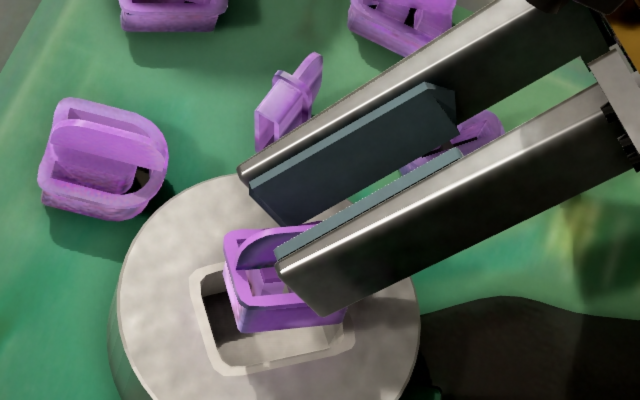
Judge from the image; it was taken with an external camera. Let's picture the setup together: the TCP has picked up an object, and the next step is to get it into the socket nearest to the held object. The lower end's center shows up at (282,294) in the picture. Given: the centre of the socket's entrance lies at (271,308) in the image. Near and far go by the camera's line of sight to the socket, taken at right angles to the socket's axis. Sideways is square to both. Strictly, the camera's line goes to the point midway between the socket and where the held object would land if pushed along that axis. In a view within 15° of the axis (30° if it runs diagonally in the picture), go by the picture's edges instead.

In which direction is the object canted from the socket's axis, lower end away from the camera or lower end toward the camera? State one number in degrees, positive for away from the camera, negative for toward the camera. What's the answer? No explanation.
-12
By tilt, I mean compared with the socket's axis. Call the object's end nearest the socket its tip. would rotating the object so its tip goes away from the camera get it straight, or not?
yes
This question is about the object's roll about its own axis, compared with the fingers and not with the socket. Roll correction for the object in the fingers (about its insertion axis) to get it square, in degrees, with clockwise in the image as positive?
-4°
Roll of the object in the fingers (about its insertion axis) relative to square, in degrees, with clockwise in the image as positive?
4°
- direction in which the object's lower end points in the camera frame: [-0.19, 0.64, 0.74]
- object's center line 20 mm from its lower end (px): (299,237)
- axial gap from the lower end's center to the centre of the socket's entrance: 8.0 mm
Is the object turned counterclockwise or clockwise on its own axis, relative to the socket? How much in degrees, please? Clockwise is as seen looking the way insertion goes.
clockwise, 5°
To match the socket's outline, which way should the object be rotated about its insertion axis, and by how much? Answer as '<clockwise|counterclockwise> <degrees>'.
counterclockwise 5
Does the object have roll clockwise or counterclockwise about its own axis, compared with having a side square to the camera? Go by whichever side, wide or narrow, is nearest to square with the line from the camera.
counterclockwise
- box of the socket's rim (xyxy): [194, 249, 349, 371]
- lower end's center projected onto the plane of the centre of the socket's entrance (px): (275,308)
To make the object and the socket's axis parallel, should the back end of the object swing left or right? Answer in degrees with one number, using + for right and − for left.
7
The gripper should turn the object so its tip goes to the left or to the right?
So the tip goes to the left.
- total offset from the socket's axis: 0.7 mm
